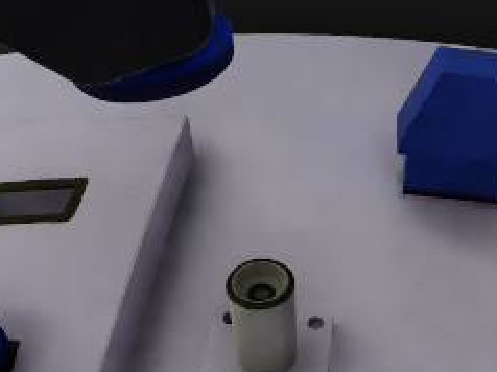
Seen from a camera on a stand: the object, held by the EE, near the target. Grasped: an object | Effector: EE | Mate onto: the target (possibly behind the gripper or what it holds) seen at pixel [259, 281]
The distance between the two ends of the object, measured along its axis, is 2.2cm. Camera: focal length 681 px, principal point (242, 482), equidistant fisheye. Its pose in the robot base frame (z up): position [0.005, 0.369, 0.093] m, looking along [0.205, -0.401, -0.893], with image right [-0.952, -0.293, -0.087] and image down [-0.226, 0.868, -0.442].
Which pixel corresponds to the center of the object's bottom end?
(152, 63)
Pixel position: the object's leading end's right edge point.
(236, 51)
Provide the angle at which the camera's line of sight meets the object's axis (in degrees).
62°
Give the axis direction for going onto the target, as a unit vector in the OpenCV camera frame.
[0.09, 0.44, 0.89]
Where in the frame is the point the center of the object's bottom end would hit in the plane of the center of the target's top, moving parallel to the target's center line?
(200, 296)
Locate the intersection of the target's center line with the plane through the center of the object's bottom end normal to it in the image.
(234, 45)
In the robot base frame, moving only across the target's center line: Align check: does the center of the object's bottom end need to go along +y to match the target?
No
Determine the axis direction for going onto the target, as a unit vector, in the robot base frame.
[0.00, 0.00, -1.00]
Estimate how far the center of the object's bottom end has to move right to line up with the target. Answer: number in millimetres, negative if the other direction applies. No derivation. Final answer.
7
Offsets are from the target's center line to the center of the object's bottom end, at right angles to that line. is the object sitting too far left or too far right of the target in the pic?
too far left
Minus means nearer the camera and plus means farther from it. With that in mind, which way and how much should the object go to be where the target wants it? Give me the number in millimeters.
+1 mm
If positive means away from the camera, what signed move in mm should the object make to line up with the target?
+1 mm
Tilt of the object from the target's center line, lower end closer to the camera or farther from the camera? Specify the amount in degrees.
Farther, 1°
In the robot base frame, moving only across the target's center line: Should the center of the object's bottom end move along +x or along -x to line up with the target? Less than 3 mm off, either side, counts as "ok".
-x
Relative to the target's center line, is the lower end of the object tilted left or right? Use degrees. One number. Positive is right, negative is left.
-1
